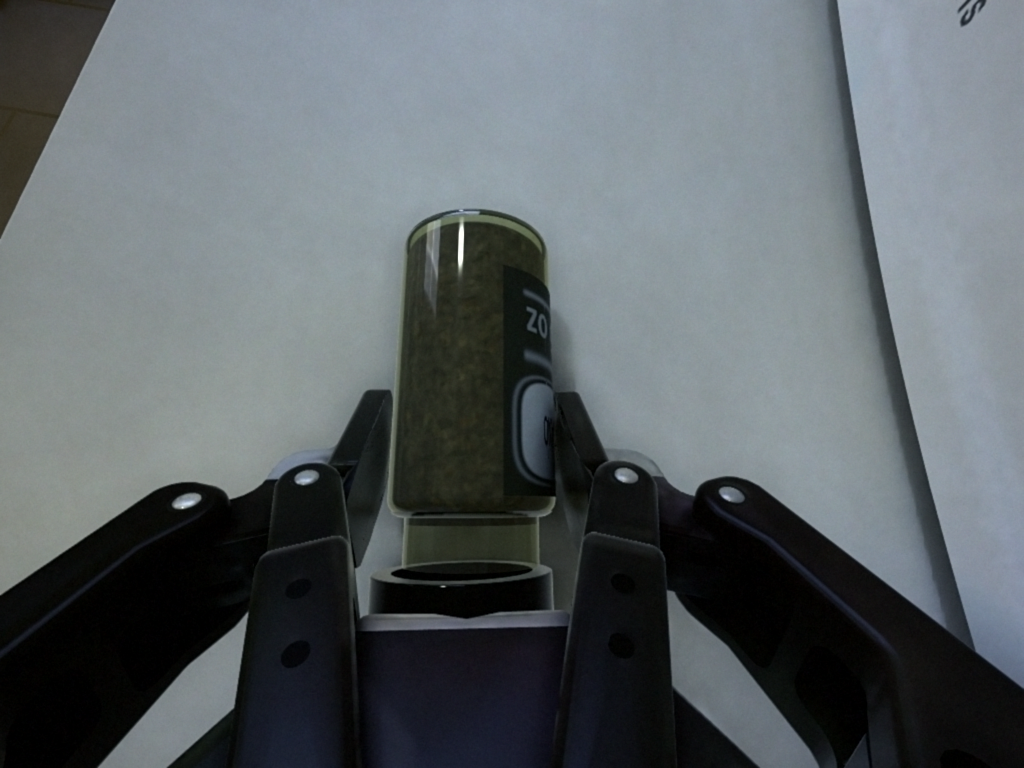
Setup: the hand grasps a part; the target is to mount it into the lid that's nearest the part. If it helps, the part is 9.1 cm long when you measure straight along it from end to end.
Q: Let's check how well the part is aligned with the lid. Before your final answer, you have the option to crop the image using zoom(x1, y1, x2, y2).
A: zoom(190, 120, 740, 670)
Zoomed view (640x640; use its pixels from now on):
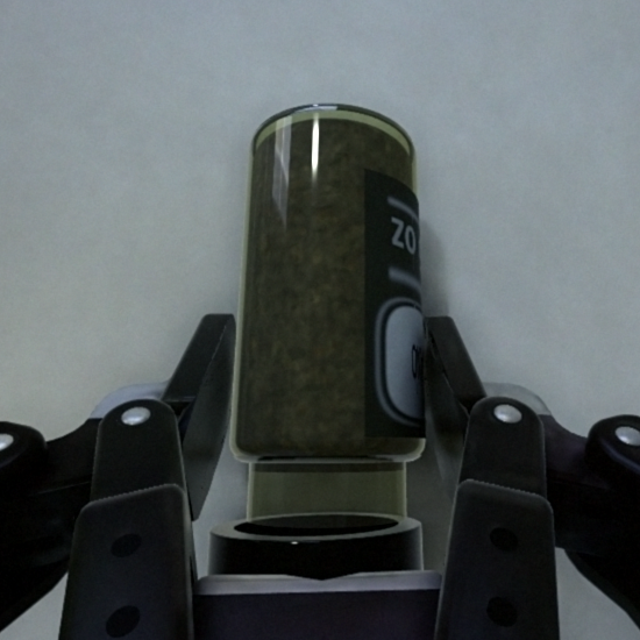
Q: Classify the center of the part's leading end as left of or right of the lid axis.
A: Right
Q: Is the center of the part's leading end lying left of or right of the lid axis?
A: Right
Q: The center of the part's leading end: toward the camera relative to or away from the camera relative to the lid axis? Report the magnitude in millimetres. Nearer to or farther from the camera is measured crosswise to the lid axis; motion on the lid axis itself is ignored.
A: 1.6 mm away
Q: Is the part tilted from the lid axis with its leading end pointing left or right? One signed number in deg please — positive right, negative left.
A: -1
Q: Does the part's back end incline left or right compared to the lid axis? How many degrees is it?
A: 1° right
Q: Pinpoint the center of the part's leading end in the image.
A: (327, 517)
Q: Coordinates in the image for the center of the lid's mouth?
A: (317, 523)
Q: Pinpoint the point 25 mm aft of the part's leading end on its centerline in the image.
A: (329, 401)
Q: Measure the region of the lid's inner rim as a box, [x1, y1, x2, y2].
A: [232, 514, 398, 536]
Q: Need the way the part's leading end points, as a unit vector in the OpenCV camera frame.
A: [0.01, 0.96, -0.26]
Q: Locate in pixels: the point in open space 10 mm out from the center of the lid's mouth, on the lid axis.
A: (318, 475)
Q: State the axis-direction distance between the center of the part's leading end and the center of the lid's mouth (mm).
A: 1.1
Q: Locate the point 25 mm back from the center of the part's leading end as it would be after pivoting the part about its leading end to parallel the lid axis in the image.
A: (328, 401)
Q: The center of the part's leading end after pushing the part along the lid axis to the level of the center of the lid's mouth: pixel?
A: (327, 522)
